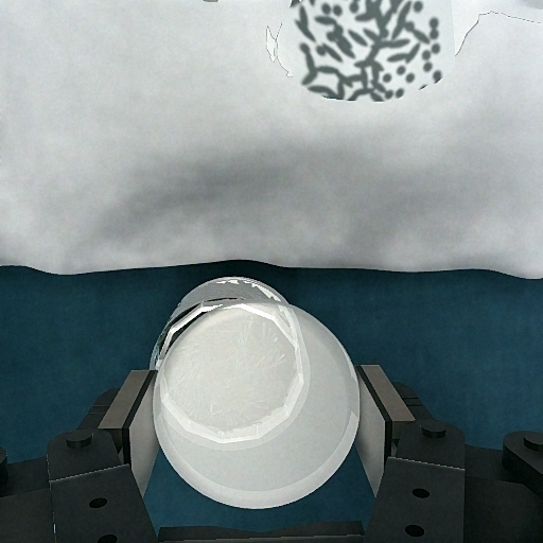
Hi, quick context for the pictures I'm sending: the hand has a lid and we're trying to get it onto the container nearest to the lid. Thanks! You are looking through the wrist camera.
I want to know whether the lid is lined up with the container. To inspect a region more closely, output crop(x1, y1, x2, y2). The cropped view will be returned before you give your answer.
crop(90, 223, 410, 543)
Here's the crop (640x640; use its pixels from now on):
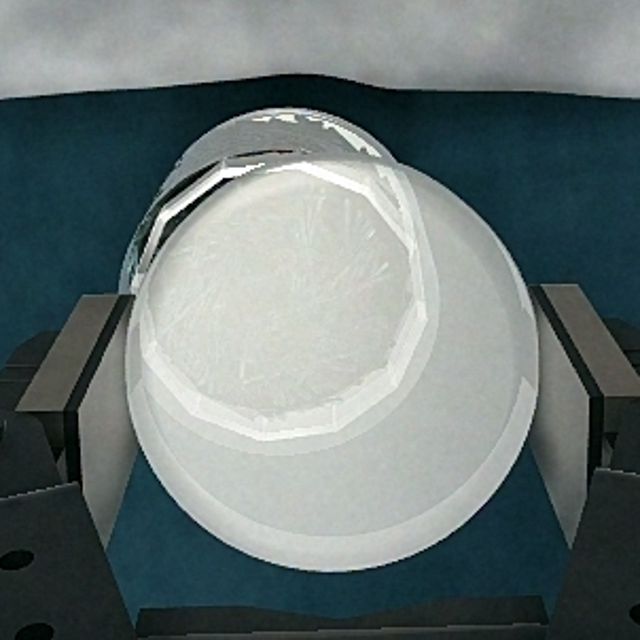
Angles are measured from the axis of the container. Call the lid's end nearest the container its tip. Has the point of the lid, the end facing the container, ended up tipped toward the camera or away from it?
Away from it
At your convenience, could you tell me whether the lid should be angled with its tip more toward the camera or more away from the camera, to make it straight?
Toward
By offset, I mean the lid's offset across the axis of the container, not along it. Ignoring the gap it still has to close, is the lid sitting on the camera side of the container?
Yes
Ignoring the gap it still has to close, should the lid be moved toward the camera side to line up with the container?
No
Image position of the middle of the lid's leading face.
(333, 344)
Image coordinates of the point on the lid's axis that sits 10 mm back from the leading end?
(333, 362)
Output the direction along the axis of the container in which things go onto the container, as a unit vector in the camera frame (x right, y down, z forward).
[-0.03, -0.18, 0.98]
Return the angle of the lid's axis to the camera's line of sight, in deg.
13.3
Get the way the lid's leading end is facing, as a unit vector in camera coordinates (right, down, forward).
[-0.03, -0.01, 1.00]
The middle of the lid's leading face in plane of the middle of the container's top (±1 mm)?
no
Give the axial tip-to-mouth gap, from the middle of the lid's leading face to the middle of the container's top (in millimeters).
23
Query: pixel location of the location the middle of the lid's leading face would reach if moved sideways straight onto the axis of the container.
(272, 364)
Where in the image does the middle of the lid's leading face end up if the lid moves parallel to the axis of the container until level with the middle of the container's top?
(332, 286)
